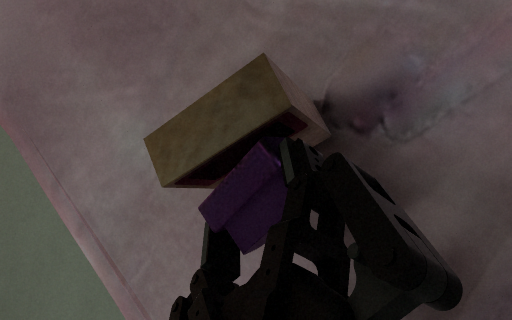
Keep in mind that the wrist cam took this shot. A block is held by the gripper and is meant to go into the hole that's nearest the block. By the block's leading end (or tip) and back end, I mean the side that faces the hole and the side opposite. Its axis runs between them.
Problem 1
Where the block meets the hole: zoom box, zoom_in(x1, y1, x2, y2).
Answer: zoom_in(130, 80, 360, 310)
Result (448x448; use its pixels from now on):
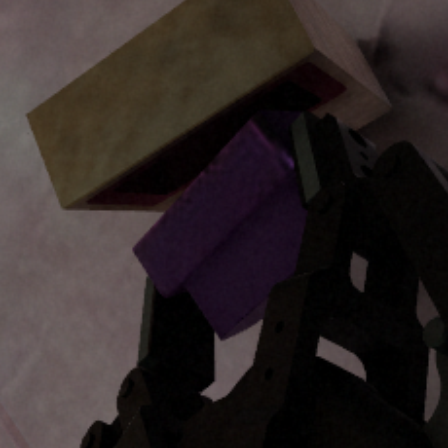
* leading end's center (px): (220, 181)
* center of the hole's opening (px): (219, 144)
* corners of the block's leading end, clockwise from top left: (258, 109), (311, 111), (191, 236), (129, 250)
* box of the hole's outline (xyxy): [110, 79, 324, 195]
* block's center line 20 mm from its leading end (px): (258, 232)
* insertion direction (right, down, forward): [-0.42, -0.87, 0.27]
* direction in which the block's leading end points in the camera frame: [-0.57, -0.75, 0.34]
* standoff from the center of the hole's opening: 10.7 mm
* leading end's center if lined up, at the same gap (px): (233, 174)
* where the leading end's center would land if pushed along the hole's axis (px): (206, 151)
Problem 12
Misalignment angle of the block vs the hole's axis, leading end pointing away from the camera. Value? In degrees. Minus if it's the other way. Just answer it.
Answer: 5
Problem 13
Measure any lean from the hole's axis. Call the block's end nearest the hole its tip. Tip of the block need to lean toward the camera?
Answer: Yes
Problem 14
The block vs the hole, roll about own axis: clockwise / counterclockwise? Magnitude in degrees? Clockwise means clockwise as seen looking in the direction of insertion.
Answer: counterclockwise, 11°
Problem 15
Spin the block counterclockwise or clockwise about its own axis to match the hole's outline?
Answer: clockwise
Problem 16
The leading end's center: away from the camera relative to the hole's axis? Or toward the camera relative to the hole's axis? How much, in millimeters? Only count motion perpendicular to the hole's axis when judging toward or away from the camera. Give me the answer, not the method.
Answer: away, 0.5 mm
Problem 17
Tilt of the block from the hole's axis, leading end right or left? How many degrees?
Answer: left, 11°
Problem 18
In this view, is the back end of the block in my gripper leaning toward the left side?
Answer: No
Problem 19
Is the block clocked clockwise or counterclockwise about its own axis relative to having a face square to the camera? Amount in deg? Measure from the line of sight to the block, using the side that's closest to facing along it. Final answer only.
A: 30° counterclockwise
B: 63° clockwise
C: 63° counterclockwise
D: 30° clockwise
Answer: A
